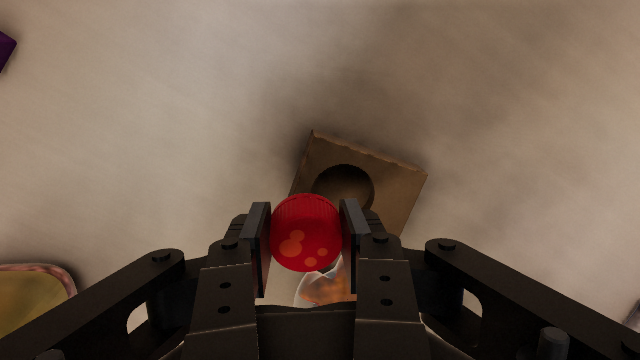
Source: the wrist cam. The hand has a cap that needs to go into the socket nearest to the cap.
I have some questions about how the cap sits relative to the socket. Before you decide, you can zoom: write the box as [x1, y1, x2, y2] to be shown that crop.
[180, 80, 400, 300]
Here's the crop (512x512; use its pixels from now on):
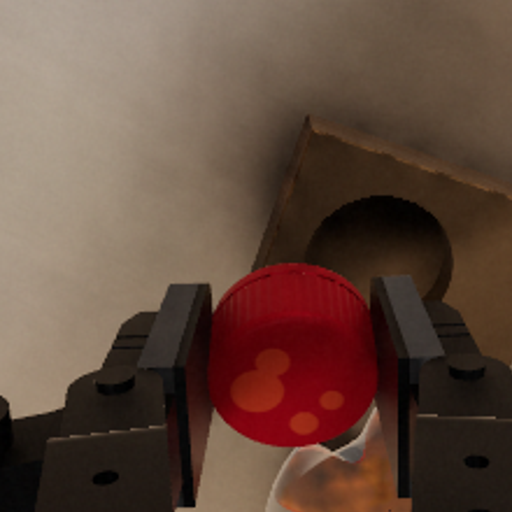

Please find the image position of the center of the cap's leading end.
(291, 331)

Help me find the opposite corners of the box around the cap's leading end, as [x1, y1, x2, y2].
[210, 262, 372, 394]

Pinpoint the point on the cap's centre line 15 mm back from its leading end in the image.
(294, 383)

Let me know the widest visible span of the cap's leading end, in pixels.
162 px

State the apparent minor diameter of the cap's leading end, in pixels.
131 px

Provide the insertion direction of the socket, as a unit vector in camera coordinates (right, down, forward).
[-0.08, -0.32, 0.95]

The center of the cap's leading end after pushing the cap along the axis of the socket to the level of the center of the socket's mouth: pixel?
(285, 272)

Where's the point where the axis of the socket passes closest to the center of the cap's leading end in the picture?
(400, 326)

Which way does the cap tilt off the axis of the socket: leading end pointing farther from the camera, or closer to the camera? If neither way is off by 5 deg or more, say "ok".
closer

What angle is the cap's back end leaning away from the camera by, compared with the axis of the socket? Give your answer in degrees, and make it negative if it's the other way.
10

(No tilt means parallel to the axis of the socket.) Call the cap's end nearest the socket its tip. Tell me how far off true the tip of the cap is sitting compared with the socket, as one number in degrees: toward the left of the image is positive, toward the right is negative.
-3°

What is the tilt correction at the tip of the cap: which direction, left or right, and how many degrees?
Left, 3°

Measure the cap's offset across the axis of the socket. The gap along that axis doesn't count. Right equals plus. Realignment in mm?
19.5 mm

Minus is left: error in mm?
-19.5 mm

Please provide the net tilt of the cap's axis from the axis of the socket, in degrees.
11 deg
